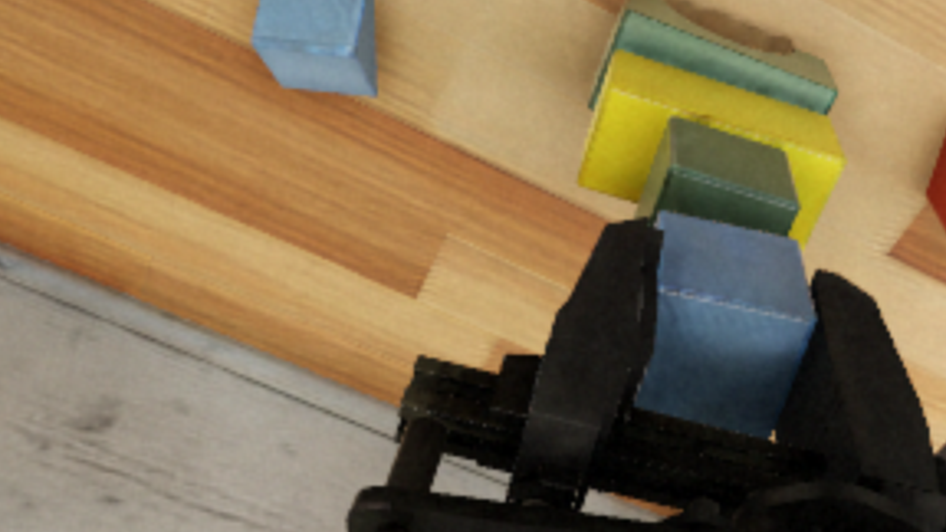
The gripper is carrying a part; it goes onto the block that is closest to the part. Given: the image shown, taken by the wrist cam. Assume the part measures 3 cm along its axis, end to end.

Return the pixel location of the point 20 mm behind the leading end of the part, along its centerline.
(714, 336)
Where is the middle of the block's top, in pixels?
(712, 244)
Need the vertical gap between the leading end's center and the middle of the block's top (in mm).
8.5
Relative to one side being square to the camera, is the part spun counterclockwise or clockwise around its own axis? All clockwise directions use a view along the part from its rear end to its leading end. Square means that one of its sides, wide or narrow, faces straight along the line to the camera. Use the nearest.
Clockwise
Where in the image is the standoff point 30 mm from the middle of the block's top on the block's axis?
(718, 324)
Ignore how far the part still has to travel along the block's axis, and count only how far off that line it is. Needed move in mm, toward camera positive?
4.1 mm
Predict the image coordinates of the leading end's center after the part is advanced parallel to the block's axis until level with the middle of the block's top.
(710, 261)
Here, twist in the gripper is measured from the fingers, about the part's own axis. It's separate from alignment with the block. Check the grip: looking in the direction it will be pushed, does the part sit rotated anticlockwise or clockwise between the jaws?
It sits rotated anticlockwise between the jaws.
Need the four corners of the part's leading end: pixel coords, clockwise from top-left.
(659, 206), (799, 237), (759, 351), (628, 323)
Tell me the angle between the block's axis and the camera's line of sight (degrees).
29
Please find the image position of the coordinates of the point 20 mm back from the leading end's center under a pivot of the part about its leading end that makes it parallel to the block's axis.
(715, 337)
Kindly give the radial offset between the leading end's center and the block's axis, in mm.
4.2
